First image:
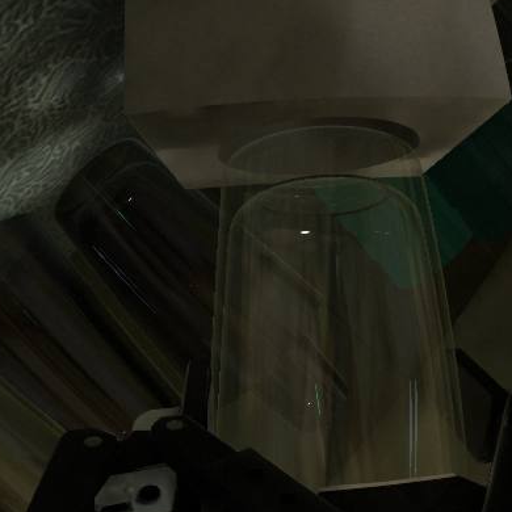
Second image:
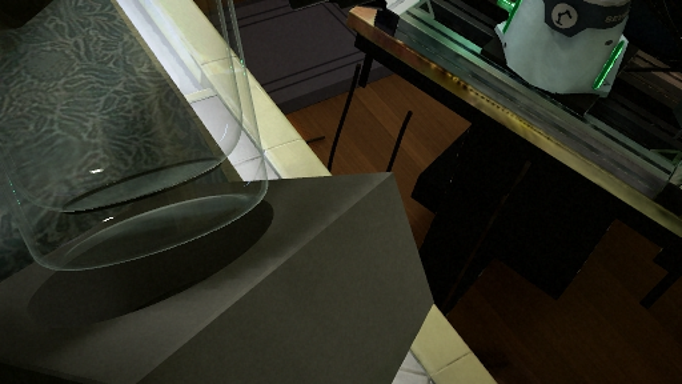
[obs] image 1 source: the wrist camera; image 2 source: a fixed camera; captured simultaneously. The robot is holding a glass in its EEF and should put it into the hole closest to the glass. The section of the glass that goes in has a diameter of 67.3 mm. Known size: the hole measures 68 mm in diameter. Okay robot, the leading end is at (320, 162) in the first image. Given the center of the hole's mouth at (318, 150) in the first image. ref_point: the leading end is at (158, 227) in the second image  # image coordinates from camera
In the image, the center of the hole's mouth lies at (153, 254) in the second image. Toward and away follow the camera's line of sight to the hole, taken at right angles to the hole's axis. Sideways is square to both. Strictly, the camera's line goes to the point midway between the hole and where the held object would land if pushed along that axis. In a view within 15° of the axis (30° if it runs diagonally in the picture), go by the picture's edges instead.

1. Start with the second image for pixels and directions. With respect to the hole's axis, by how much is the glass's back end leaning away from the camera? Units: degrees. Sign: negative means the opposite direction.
4

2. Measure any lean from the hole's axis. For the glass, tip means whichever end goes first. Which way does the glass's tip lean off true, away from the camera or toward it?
Toward

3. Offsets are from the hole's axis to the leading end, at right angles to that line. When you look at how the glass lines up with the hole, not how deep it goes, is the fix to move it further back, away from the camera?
No

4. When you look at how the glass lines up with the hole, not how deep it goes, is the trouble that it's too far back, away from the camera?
Yes

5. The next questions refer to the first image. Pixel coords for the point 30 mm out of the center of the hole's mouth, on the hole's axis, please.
(326, 239)

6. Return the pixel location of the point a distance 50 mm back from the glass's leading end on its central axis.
(330, 316)

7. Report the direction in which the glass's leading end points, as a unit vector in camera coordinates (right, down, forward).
[-0.04, -0.99, 0.12]

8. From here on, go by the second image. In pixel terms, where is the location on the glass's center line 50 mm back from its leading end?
(97, 45)

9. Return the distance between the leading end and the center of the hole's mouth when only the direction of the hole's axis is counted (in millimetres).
5 mm

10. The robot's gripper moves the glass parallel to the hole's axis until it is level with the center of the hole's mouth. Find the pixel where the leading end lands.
(165, 245)

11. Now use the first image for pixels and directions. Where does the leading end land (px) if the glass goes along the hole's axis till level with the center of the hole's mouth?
(318, 146)
